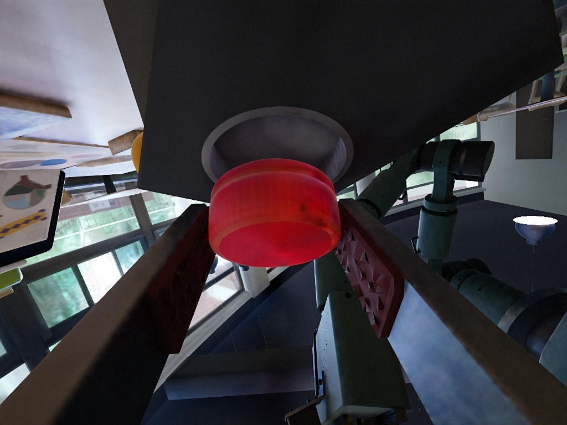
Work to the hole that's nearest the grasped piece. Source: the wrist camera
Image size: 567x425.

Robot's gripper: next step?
Swing the grasped piece's tail end 8 degrees farther from the camera, pivoting on its leading end. Move the grasped piece 2.2 mm right and 8.2 mm closer to the camera. Then guide it straight in.

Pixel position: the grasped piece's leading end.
(273, 202)

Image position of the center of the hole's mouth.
(278, 168)

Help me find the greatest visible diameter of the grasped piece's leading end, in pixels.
123

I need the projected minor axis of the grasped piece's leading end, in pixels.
72

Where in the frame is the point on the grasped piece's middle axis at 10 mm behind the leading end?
(275, 227)

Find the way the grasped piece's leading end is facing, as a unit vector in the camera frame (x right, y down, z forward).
[-0.07, -0.84, 0.53]

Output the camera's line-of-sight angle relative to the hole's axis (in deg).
55

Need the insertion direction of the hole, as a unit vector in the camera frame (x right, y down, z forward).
[-0.06, -0.91, 0.40]

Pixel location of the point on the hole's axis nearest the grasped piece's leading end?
(280, 190)

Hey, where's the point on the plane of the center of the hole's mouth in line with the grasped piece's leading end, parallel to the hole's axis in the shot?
(273, 182)
